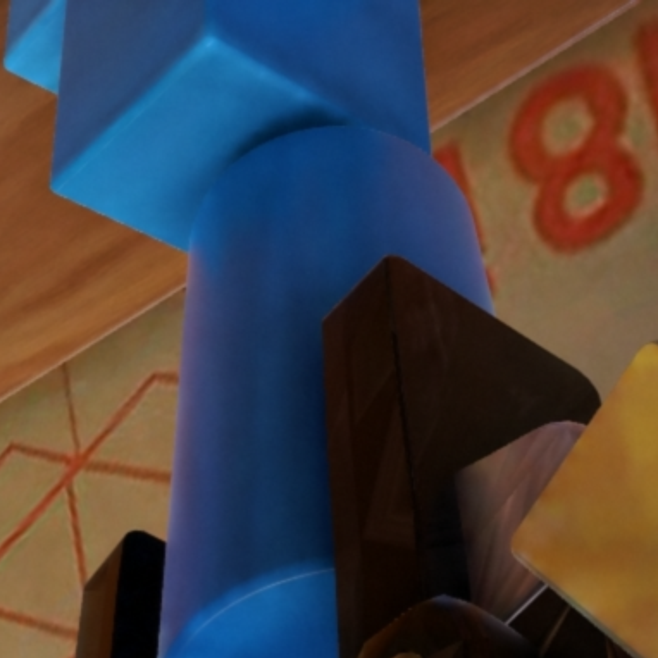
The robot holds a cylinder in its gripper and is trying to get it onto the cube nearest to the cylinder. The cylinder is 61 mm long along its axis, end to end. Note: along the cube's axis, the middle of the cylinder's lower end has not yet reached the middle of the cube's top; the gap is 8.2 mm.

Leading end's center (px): (332, 253)
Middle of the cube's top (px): (239, 180)
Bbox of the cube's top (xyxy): [43, 37, 439, 292]
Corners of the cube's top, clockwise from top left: (43, 192), (208, 37), (439, 168), (263, 292)
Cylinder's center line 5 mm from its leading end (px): (333, 279)
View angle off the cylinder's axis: 31.9°
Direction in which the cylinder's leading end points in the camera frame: [0.01, -0.62, 0.78]
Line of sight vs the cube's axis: 51.0°
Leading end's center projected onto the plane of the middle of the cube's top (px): (329, 190)
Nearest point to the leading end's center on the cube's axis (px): (239, 243)
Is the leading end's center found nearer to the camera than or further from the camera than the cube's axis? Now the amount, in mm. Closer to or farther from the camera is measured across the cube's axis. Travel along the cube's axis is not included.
Further, 2 mm
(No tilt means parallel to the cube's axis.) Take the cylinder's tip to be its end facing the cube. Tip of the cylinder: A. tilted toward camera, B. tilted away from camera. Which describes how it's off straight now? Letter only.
B
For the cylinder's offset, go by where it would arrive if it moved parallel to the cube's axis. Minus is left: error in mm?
10 mm
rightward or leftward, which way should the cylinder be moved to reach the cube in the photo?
leftward
